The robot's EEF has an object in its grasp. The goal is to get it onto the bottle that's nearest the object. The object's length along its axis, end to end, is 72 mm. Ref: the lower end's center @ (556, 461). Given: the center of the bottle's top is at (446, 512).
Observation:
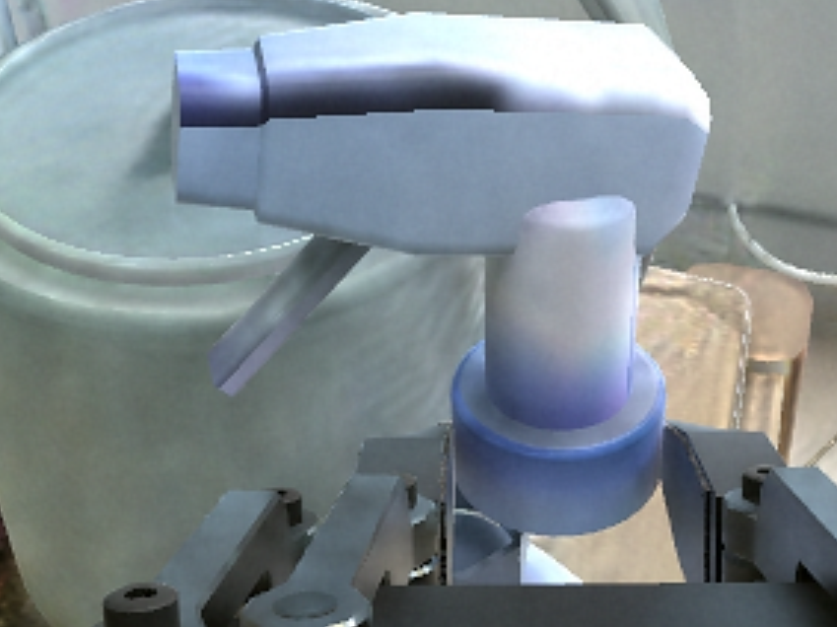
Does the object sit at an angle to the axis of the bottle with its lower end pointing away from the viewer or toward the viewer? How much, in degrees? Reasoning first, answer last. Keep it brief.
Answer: Lower end at (556, 461)
50 mm back along its center line: (563, 187)
If it were straight, that would be at (565, 206)
The difference has a component of 20.2 px away from the viewer
At about 4.52 px/mm, that's 20.2 / 4.52 = 4.5 mm
Its top leans asin(4.5 / 50) = 5° that way, so its lower end points toward the viewer
So: 5° toward
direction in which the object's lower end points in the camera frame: [-0.01, 0.82, 0.57]
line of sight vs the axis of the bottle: 41°
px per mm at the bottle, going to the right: 6.3
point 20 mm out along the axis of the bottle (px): (442, 424)
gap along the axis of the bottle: 10.0 mm
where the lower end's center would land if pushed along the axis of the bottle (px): (555, 504)
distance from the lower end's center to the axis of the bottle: 17.4 mm
